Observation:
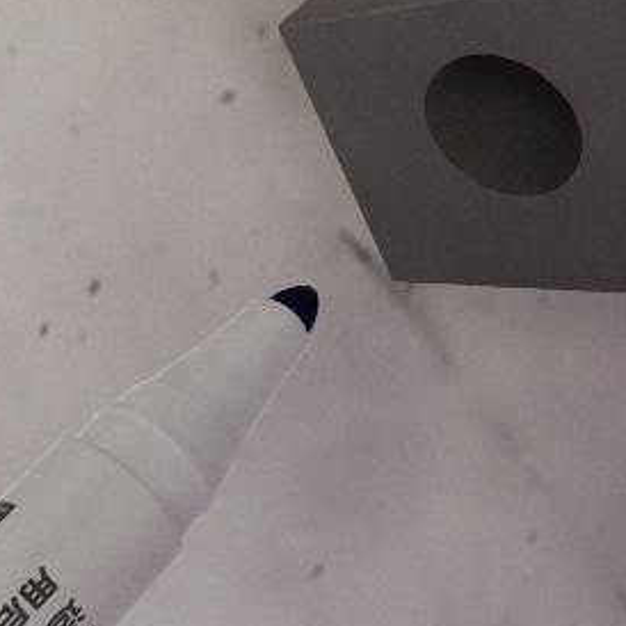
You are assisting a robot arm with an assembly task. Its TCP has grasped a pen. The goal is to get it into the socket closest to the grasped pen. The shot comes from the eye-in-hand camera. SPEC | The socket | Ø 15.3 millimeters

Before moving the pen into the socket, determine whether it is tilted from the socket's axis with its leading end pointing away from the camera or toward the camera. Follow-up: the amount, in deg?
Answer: 0°
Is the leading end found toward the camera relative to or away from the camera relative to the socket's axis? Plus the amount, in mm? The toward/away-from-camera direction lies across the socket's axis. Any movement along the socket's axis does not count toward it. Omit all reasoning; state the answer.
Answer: 5 mm away
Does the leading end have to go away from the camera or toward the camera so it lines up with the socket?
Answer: Toward
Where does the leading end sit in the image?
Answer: (314, 288)
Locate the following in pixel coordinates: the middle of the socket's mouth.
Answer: (500, 127)
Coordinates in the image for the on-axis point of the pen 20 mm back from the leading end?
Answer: (172, 439)
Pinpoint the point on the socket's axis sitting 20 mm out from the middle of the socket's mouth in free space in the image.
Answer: (382, 257)
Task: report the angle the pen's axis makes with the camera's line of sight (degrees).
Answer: 55
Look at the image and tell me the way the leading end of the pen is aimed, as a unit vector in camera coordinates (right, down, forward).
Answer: [0.66, -0.62, 0.42]
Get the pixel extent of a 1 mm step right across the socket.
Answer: 11.1
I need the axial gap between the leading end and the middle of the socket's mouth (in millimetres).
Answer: 24
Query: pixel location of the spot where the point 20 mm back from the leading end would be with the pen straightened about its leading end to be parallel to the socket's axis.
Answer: (174, 440)
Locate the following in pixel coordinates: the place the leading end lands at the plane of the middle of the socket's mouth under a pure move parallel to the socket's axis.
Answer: (453, 138)
